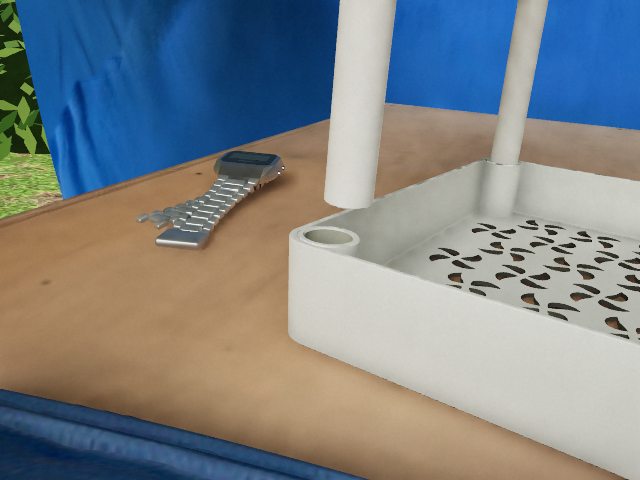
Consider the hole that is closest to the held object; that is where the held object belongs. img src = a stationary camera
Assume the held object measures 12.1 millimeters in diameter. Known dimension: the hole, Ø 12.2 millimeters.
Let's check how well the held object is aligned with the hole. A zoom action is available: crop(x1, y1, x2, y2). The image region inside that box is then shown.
crop(200, 50, 470, 320)
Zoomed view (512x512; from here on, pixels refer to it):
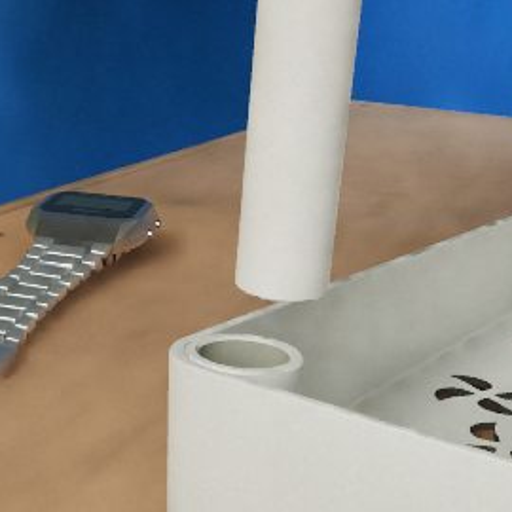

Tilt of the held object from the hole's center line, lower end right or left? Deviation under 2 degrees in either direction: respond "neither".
neither

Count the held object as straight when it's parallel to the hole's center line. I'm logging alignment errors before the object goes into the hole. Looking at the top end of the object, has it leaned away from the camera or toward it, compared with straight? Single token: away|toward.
toward

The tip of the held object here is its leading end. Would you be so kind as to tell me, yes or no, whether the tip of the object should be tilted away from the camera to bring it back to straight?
No

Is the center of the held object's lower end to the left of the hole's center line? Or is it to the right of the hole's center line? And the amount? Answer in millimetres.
Right, 4 mm

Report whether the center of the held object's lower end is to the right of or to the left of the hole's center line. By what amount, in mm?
Right, 4 mm
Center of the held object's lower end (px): (281, 286)
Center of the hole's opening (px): (244, 352)
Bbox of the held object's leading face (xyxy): [235, 271, 327, 303]
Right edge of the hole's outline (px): (290, 356)
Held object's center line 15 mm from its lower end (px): (292, 173)
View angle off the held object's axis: 71.2 degrees
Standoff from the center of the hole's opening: 10 mm
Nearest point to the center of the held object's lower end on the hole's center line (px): (250, 282)
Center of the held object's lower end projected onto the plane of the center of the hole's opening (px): (275, 356)
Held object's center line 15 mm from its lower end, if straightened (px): (292, 172)
